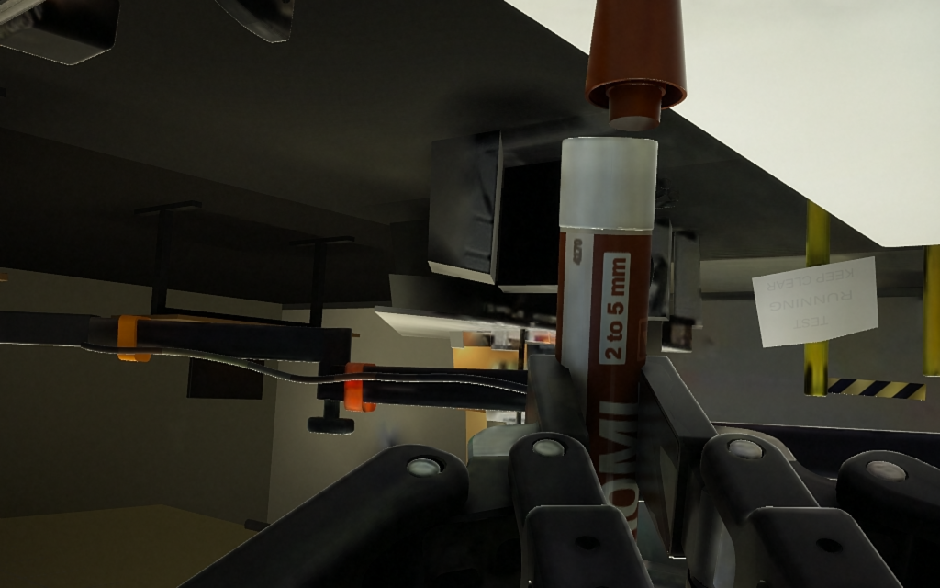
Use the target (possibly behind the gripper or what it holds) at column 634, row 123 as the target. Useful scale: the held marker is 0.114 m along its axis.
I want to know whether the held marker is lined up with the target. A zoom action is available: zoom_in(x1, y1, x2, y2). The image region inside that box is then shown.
zoom_in(540, 90, 740, 290)
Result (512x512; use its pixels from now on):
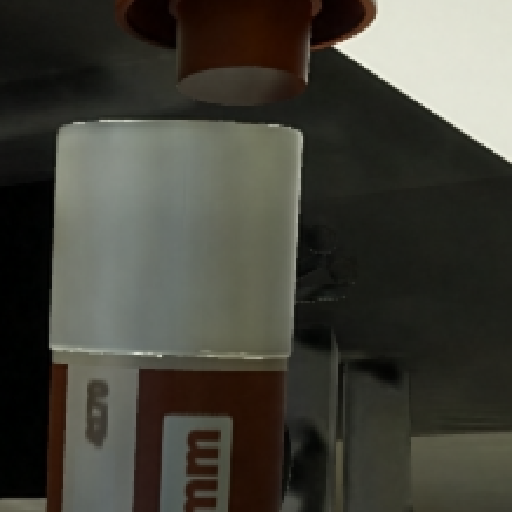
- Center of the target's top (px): (242, 86)
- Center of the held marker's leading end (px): (179, 128)
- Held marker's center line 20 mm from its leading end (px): (167, 399)
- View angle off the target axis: 72.6°
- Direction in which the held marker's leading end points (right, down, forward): [0.03, -0.99, -0.11]
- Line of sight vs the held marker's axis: 85.7°
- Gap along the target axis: 0.21 cm
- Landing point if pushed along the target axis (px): (180, 101)
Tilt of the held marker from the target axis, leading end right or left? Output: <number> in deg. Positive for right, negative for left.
+0.8
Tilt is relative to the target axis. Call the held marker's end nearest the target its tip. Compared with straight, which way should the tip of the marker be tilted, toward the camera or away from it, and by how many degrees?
Away from the camera, 12.1°
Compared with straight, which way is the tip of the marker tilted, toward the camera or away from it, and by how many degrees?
Toward the camera, 12.1°
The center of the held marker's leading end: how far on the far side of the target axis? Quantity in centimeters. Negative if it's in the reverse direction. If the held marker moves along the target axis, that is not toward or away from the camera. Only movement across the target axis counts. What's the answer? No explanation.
+0.36
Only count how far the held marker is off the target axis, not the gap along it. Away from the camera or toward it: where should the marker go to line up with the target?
Toward it
